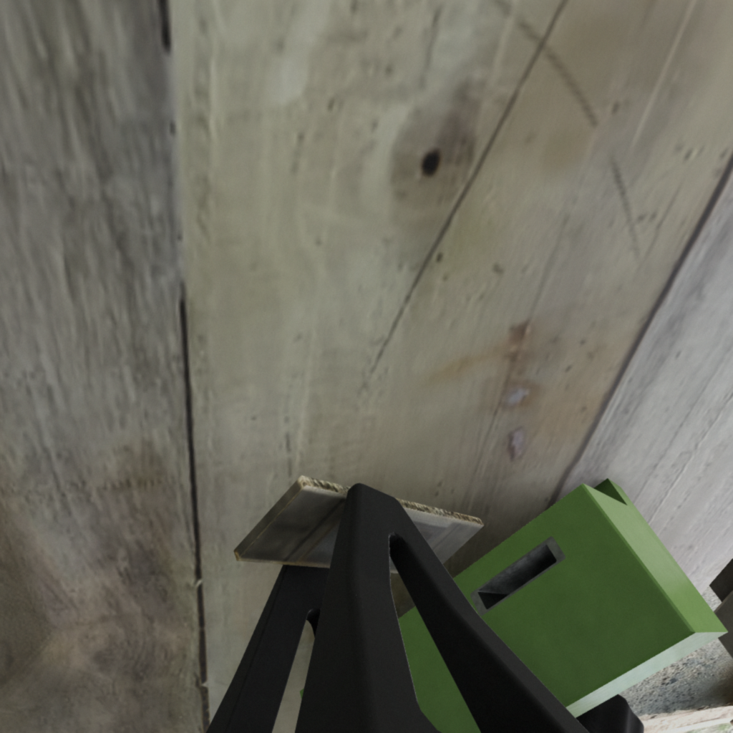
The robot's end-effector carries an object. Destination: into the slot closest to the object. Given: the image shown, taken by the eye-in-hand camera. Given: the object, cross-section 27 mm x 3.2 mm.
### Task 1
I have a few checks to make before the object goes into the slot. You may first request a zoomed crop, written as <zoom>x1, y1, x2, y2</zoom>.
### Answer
<zoom>260, 283, 710, 733</zoom>
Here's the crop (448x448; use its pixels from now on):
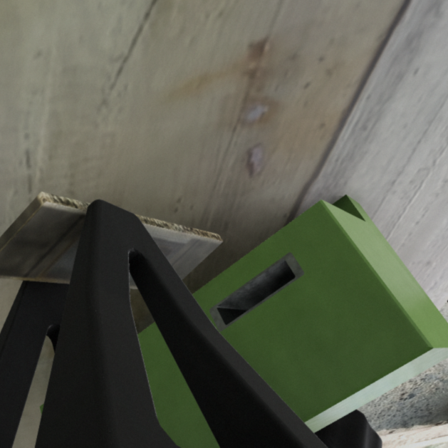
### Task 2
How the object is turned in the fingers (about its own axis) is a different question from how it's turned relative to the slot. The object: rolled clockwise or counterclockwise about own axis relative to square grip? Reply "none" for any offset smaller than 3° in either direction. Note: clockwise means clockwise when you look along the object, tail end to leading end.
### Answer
Counterclockwise
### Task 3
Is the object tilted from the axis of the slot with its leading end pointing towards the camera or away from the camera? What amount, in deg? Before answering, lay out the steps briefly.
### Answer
If it were straight, the object would be seen about 32° from end-on
It's seen about 31° from end-on
Its tail end leans 32 - 31 = 1° towards the camera, so its leading end points away from the camera
So: 1° away
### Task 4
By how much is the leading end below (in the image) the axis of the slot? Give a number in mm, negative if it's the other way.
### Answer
-6.0
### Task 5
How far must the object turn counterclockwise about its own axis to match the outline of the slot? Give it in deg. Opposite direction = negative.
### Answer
-5
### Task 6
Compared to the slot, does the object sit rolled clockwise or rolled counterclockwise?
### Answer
Counterclockwise
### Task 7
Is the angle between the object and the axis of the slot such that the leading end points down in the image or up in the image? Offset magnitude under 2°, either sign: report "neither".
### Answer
neither
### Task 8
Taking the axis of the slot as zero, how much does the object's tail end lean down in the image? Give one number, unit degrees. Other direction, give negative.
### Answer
+1
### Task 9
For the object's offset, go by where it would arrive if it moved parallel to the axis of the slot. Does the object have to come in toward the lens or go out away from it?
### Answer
in
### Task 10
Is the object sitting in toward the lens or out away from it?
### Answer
out
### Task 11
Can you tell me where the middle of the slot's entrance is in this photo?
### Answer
(254, 292)
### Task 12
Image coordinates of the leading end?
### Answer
(193, 263)
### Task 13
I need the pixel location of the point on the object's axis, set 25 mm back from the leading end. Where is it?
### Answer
(151, 256)
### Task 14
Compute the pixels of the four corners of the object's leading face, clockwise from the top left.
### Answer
(165, 284), (218, 233), (224, 241), (169, 292)
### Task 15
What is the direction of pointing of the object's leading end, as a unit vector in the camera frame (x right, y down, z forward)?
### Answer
[0.64, 0.32, 0.70]
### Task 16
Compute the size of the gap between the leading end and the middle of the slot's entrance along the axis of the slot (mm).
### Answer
16.0
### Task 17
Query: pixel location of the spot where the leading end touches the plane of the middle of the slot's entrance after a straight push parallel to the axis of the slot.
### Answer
(217, 267)
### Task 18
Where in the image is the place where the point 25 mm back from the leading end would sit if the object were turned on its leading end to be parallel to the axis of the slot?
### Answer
(150, 254)
